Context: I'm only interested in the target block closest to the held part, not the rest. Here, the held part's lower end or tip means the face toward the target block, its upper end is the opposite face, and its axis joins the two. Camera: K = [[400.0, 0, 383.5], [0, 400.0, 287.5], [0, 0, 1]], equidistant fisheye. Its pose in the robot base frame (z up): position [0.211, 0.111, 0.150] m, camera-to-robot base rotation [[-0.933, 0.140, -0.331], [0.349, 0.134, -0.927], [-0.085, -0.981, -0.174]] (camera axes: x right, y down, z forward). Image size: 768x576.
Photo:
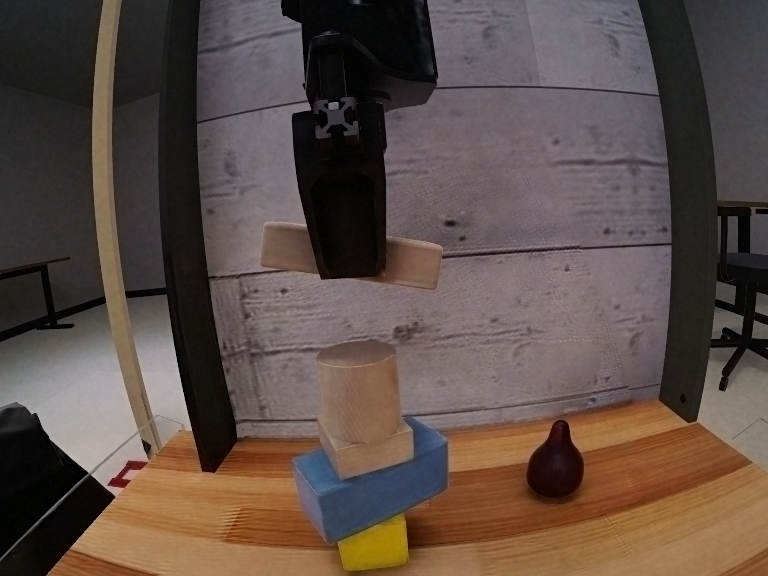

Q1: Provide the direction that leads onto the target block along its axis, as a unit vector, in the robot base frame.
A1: [0.00, 0.00, -1.00]

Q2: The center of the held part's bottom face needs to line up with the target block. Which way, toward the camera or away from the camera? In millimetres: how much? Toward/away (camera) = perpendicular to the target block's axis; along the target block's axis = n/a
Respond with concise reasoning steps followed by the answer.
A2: Lower end at (348, 273), target block at (356, 352)
Gap along the axis ≈ 27.5 mm
Pushed straight on, it lands at (356, 344)
Its miss has a component of 7.3 px away from the camera
Scale that way ≈ 0.84 px/mm
Offset = 7.3 / 0.84 = 8.7 mm
Final answer: Toward, 8.7 mm

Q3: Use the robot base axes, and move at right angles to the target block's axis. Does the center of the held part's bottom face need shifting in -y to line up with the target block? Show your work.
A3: Move right ≈ -0.3 mm, along [-0.97, 0.25, 0.00]
Move away from the camera ≈ -8.7 mm, along [-0.25, -0.97, 0.00]
y: -0.3 × 0.25 + -8.7 × -0.97 = 8.4 mm
Final answer: No

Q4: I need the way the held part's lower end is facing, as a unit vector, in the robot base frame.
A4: [0.22, -0.06, -0.97]

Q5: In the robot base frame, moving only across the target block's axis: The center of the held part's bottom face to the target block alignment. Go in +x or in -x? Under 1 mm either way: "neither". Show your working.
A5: Move right ≈ -0.3 mm, along [-0.97, 0.25, 0.00]
Move away from the camera ≈ -8.7 mm, along [-0.25, -0.97, 0.00]
x: -0.3 × -0.97 + -8.7 × -0.25 = 2.5 mm
Final answer: +x

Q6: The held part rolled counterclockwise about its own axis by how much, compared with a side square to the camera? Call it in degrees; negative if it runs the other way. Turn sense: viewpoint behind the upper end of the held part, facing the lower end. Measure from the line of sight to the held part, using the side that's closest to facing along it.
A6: -1

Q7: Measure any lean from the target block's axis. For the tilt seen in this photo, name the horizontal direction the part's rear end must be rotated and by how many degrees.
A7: Left, 13°

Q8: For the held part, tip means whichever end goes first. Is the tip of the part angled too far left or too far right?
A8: Too far left

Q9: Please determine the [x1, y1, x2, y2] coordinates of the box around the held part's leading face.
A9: [257, 259, 437, 291]

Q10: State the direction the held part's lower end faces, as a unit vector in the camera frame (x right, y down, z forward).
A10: [-0.14, 0.98, 0.15]

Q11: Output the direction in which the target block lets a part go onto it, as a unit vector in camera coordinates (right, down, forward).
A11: [0.09, 0.98, 0.17]
